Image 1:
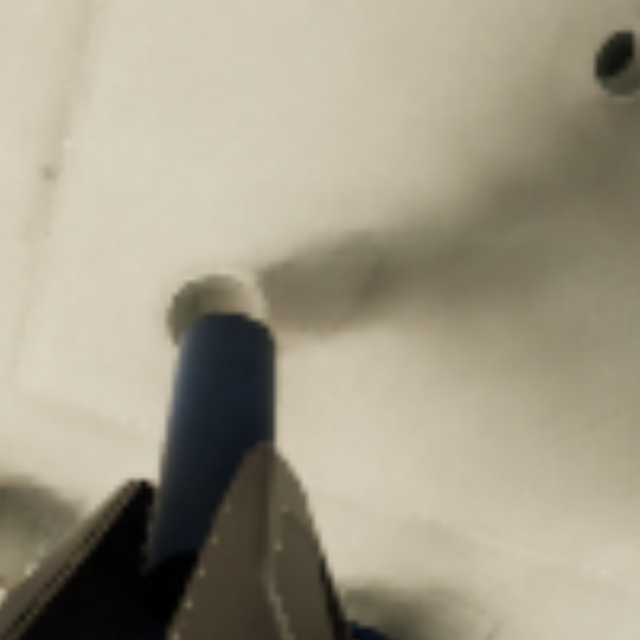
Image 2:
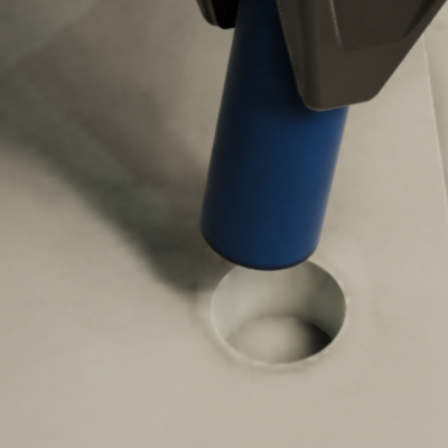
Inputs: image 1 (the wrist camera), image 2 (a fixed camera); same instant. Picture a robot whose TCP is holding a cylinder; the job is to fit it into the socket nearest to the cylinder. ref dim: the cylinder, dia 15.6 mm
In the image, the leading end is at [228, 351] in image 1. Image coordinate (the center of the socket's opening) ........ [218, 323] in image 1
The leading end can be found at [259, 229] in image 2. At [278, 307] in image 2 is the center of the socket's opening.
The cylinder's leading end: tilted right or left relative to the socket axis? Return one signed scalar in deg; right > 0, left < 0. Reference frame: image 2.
-8.6

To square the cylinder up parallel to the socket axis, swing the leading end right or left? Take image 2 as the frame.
Right

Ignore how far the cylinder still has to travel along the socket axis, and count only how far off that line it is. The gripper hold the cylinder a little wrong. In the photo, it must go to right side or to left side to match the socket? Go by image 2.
Right side

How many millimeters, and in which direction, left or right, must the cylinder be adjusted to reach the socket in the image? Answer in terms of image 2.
2.3 mm, right

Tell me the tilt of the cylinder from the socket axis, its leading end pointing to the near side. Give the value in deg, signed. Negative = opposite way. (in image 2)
7.5

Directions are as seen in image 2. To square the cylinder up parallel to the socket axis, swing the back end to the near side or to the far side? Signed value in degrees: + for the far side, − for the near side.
-7.5

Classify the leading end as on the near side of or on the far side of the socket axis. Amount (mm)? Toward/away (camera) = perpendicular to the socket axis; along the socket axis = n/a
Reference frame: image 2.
2.5 mm to the far side

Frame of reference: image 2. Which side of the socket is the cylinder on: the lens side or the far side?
the far side
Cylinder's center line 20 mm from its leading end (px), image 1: [221, 435]
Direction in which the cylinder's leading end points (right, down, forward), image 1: [0.00, -0.64, 0.77]
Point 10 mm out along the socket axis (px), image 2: [278, 261]
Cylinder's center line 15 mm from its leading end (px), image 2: [276, 144]
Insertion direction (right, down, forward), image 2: [-0.02, 0.60, 0.80]
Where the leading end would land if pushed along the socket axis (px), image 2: [260, 292]
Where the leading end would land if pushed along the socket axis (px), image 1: [237, 317]

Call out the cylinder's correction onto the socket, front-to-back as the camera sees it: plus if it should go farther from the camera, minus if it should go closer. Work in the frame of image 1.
+2.1 mm

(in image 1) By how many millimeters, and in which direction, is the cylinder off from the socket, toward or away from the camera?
2.1 mm toward the camera

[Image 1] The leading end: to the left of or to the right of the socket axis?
Right

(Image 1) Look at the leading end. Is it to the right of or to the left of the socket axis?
Right
